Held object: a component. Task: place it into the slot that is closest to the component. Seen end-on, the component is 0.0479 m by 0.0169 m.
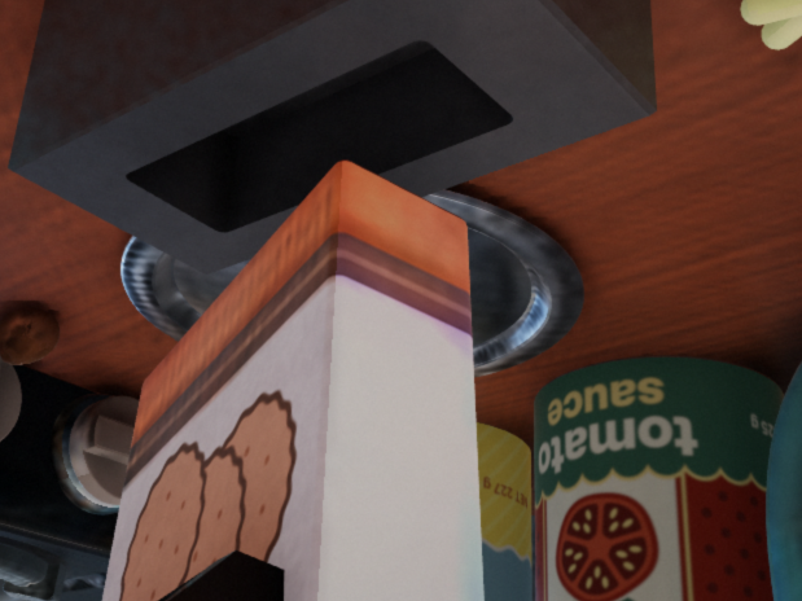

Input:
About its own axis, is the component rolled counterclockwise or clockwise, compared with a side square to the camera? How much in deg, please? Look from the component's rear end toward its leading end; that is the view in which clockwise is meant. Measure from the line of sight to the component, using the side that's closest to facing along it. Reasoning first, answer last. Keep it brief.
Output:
Across its leading end, its midline runs from (229, 276) to (351, 331)
Square to the camera, that would run from (221, 298) to (362, 310)
So it's rolled about 28° clockwise
So: 28° clockwise
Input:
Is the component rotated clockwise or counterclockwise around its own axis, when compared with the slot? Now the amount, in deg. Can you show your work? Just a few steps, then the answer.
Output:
Across its leading end, its midline runs from (229, 276) to (351, 331)
Matched to the slot, that would run from (243, 266) to (336, 340)
So it's rolled about 18° counterclockwise
So: 18° counterclockwise
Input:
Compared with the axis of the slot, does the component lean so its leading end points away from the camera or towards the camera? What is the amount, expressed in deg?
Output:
15° away
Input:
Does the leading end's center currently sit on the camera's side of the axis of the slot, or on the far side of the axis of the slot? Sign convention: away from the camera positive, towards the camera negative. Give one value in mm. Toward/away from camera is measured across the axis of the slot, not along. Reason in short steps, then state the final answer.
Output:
Leading end at (291, 304), slot at (308, 150)
Gap along the axis ≈ 20.6 mm
Pushed straight in, it lands at (305, 158)
Its miss has a component of 8.6 px away from the camera
Scale that way ≈ 4.33 px/mm
Offset = 8.6 / 4.33 = 2.0 mm
So: 2.0
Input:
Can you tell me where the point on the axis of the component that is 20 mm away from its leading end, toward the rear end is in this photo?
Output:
(279, 443)
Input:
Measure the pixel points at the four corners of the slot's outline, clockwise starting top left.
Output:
(121, 176), (423, 37), (517, 120), (222, 234)
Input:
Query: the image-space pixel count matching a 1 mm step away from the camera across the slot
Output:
4.4
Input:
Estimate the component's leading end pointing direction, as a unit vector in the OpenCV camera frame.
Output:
[0.03, -0.76, 0.65]
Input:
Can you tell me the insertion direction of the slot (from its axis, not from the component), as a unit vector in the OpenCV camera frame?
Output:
[0.06, -0.90, 0.42]
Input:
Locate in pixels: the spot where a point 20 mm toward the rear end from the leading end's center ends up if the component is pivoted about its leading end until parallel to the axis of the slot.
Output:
(276, 465)
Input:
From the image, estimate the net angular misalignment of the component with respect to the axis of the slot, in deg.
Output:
15
